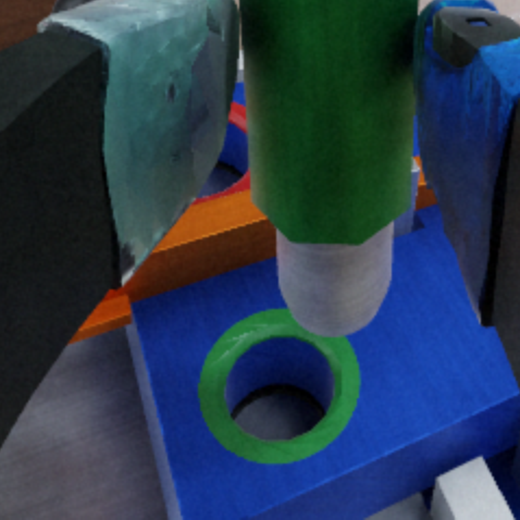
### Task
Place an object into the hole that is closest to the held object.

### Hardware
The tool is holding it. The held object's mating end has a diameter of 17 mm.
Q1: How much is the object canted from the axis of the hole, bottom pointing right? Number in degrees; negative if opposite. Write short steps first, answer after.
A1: Bottom at (335, 294)
50 mm back along its center line: (333, 29)
If it were straight, that would be at (362, 29)
The difference has a component of 29.4 px left
At about 7.68 px/mm, that's 29.4 / 7.68 = 3.8 mm
Its top leans asin(3.8 / 50) = 4° that way, so its bottom points right
Answer: 4
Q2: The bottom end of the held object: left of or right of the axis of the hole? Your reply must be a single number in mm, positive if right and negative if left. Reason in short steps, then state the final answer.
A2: Bottom at (335, 294), hole at (280, 380)
Gap along the axis ≈ 27.3 mm
Pushed straight in, it lands at (323, 409)
Its miss has a component of 45.4 px right
Scale that way ≈ 6.0 px/mm
Offset = 45.4 / 6.0 = 7.6 mm
Answer: 7.6
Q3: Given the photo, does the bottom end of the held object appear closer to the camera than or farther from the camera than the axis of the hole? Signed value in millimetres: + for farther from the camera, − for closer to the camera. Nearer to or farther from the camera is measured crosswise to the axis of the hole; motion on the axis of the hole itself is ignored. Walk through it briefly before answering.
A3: Bottom at (335, 294), hole at (280, 380)
Gap along the axis ≈ 27.3 mm
Pushed straight in, it lands at (323, 409)
Its miss has a component of 27.5 px closer to the camera
Scale that way ≈ 5.91 px/mm
Offset = 27.5 / 5.91 = 4.7 mm
Answer: -4.7
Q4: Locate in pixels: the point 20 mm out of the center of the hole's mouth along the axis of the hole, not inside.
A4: (286, 298)
